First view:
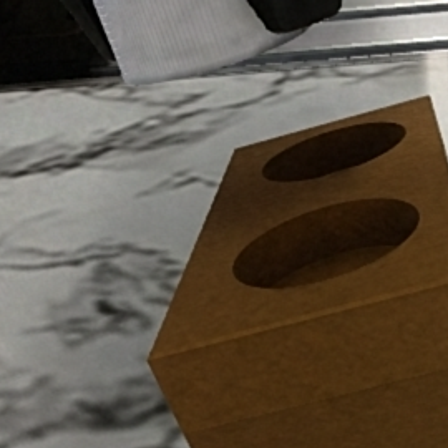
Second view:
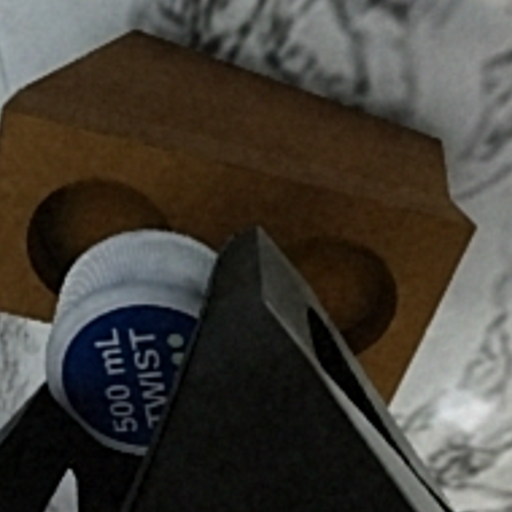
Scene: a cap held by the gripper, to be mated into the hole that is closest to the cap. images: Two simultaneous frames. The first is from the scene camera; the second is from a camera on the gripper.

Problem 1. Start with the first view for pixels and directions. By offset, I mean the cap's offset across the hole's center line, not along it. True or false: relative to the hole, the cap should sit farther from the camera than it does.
False
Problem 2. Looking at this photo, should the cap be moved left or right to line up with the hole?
It should be moved right.
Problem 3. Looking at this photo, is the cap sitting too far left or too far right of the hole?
It's sitting too far left.
